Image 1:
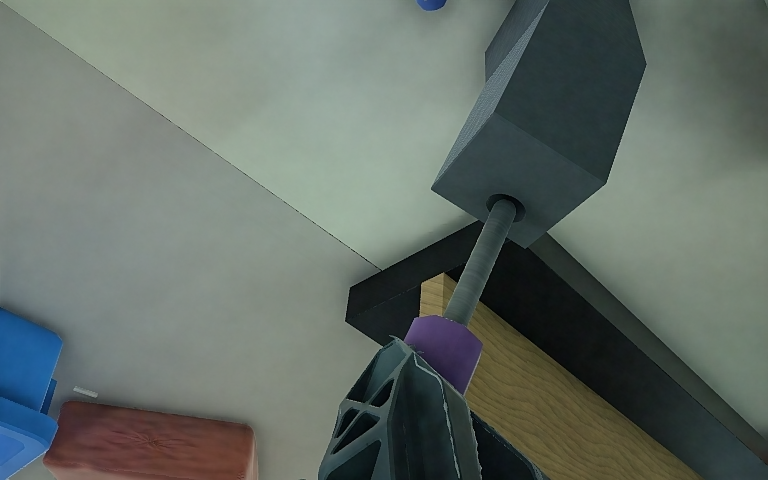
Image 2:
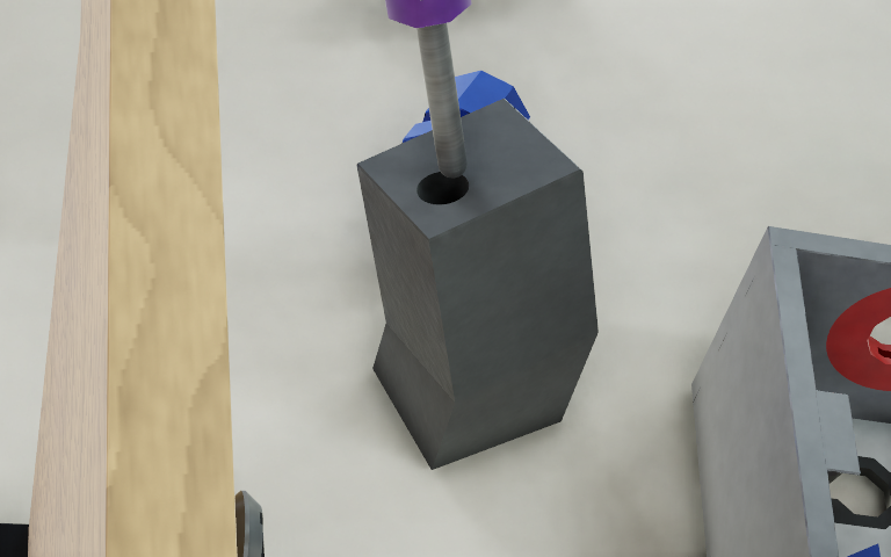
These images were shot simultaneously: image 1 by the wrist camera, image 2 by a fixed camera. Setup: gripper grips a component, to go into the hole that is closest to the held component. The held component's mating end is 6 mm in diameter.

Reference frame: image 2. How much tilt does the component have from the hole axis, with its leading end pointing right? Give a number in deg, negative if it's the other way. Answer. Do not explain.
0.2
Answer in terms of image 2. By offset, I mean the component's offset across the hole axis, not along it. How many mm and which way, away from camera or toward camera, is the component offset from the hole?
2.4 mm away from the camera.
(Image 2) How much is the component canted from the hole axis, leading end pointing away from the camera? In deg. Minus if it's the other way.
-0.3
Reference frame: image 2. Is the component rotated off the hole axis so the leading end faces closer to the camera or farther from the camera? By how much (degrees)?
closer, 0.3°
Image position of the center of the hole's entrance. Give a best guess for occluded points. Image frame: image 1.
(505, 208)
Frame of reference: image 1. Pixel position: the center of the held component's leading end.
(507, 202)
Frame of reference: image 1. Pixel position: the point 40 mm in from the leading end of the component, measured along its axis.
(451, 329)
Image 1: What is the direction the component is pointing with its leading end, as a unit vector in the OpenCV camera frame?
[0.41, -0.74, 0.53]
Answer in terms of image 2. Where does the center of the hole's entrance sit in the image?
(442, 187)
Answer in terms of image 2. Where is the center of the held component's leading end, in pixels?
(454, 174)
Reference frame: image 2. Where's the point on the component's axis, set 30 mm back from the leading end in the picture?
(436, 54)
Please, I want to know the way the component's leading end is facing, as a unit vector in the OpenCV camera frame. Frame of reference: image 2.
[0.12, 0.75, 0.65]
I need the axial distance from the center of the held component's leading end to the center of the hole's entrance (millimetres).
1.0 mm
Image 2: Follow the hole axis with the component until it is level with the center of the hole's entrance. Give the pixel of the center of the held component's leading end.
(454, 178)
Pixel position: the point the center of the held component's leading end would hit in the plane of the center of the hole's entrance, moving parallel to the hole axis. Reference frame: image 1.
(509, 200)
